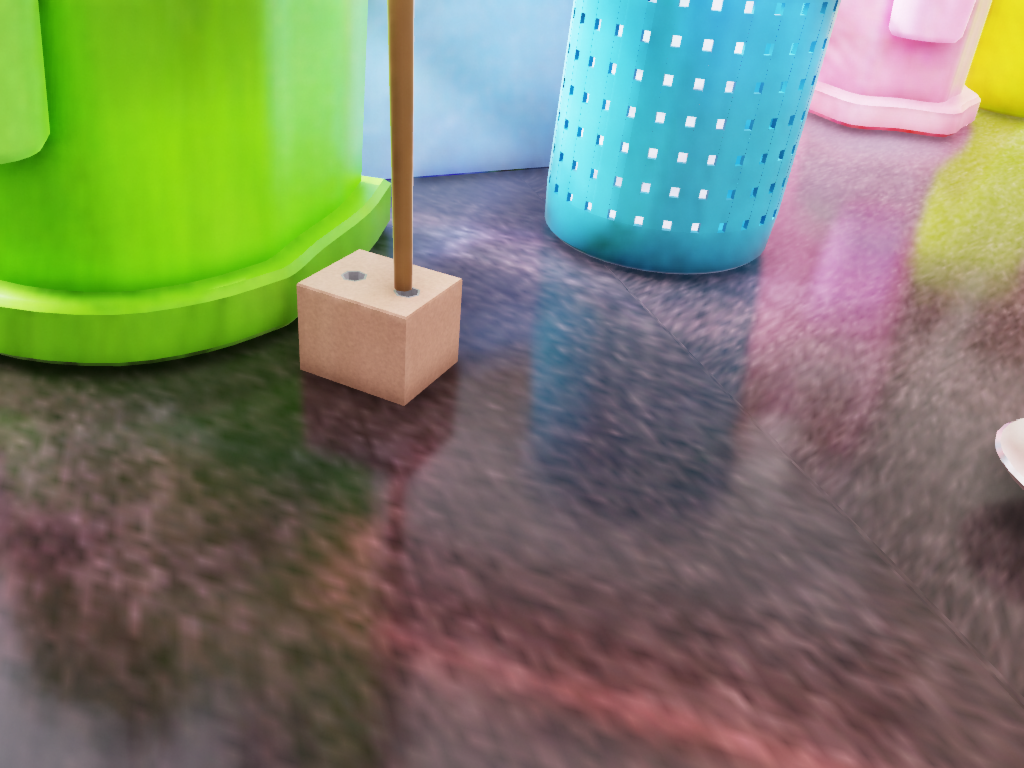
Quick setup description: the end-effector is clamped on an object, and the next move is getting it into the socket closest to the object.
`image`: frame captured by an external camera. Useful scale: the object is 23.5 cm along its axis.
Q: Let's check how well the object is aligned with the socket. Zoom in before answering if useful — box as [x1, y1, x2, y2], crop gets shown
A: [320, 200, 450, 330]
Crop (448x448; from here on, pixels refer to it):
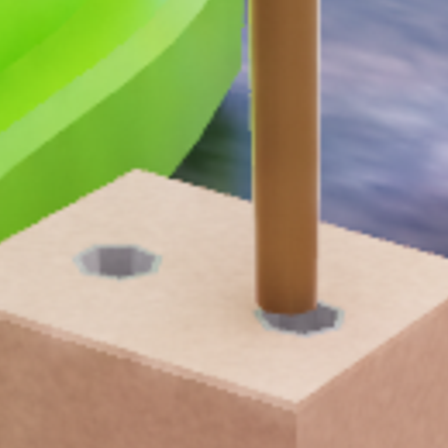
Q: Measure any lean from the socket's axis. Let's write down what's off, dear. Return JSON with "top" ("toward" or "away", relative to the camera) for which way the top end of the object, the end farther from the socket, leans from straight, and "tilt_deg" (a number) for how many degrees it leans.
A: {"top": "away", "tilt_deg": 4}
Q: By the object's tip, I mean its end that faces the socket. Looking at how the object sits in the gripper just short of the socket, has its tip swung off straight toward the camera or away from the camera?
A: Its tip has swung 4° toward the camera.
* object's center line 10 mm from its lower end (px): (286, 169)
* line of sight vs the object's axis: 68 degrees
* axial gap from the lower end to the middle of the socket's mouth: 0.4 mm
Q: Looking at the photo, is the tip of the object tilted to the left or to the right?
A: To the right.
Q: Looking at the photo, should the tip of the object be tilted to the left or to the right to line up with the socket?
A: To the left.
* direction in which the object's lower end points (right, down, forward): [-0.05, 0.89, 0.46]
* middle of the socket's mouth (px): (300, 316)
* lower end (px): (287, 303)
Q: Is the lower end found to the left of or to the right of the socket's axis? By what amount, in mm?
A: 0.9 mm left
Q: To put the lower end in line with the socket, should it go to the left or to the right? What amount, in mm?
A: 0.9 mm right
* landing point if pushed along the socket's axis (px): (287, 308)
